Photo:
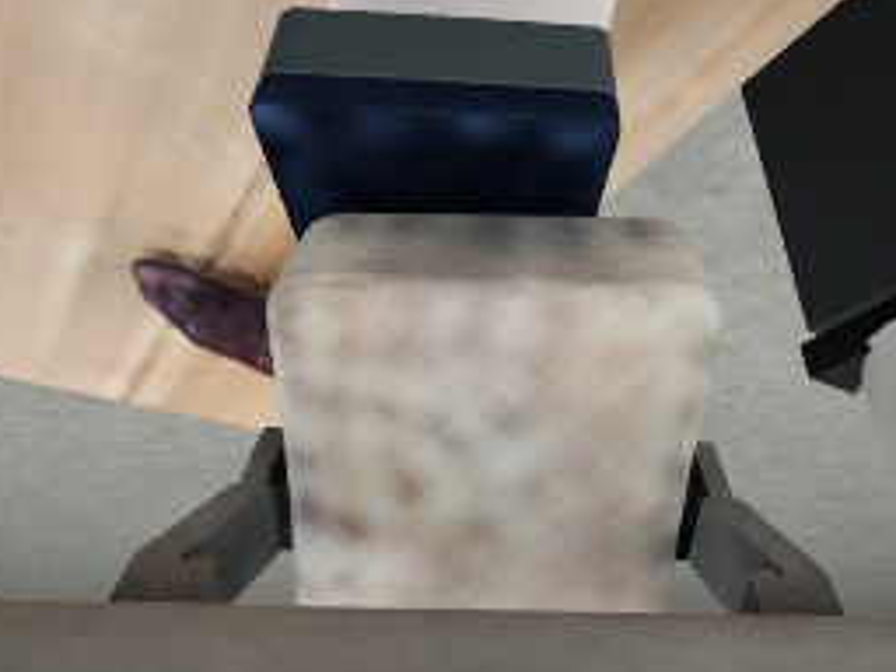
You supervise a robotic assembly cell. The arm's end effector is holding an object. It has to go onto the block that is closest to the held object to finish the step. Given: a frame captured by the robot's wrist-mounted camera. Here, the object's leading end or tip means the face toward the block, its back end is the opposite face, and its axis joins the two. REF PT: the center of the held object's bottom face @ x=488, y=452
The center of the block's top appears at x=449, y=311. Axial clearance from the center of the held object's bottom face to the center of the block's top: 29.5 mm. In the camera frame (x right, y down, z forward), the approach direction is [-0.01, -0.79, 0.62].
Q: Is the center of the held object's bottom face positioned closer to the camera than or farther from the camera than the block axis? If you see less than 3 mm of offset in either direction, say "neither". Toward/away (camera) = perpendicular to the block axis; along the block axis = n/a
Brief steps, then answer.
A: Leading end at x=488, y=452, block at x=449, y=311
Gap along the axis ≈ 29.5 mm
Pushed straight on, it lands at x=492, y=333
Its miss has a component of 20.6 px farther from the camera
Scale that way ≈ 2.1 px/mm
Offset = 20.6 / 2.1 = 9.8 mm
Final answer: Farther
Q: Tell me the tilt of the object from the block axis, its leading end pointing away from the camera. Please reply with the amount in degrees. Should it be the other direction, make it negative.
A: +27
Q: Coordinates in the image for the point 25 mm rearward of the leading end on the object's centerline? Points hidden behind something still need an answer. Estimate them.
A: x=485, y=548
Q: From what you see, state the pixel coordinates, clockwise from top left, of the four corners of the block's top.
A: x=242, y=105, x=625, y=118, x=559, y=421, x=351, y=418
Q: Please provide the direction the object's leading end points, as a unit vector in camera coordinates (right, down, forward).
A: [-0.04, -0.43, 0.90]
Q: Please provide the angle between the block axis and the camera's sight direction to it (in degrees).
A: 59 degrees
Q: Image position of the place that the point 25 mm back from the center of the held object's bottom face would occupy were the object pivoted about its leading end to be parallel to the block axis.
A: x=485, y=577
